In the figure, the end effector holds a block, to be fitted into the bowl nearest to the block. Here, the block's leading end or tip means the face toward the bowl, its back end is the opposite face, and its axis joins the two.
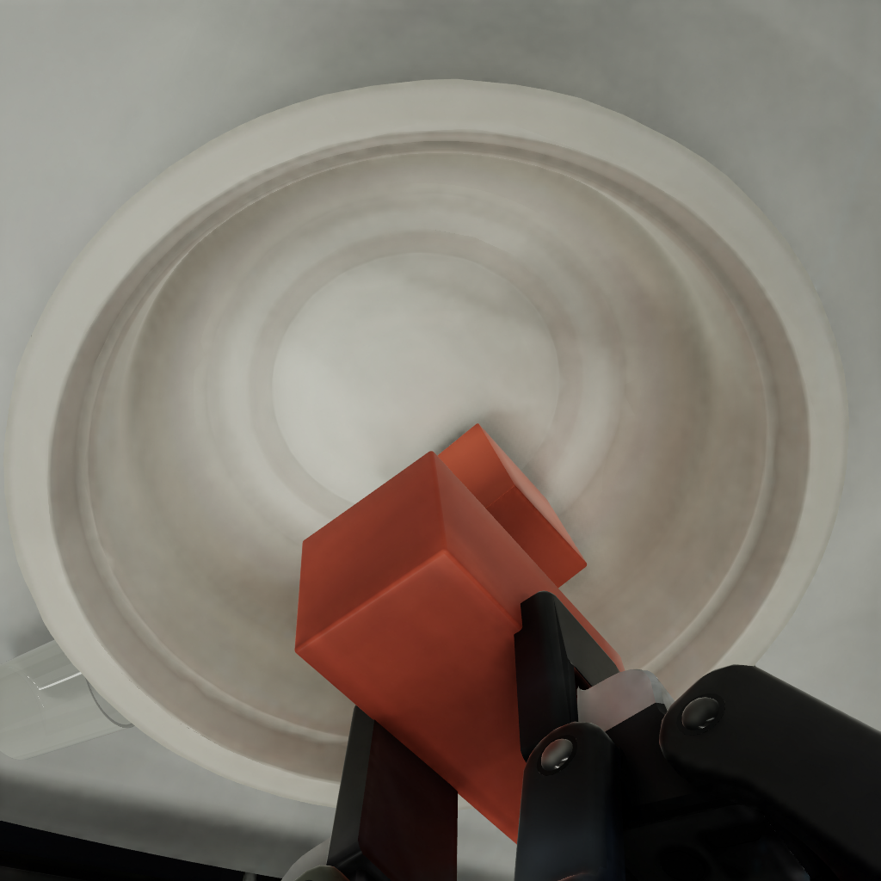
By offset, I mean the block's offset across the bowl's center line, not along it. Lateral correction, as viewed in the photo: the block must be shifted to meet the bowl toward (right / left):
Left
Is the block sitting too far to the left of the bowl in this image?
No
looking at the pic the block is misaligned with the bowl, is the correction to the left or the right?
to the left
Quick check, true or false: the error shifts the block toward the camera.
False
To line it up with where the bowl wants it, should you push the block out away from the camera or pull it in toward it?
Pull in
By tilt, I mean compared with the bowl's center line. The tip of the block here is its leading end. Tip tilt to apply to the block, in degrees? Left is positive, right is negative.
+2°
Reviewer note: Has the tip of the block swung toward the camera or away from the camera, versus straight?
The tip has swung 2° toward the camera.
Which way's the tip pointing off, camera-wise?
Toward the camera.
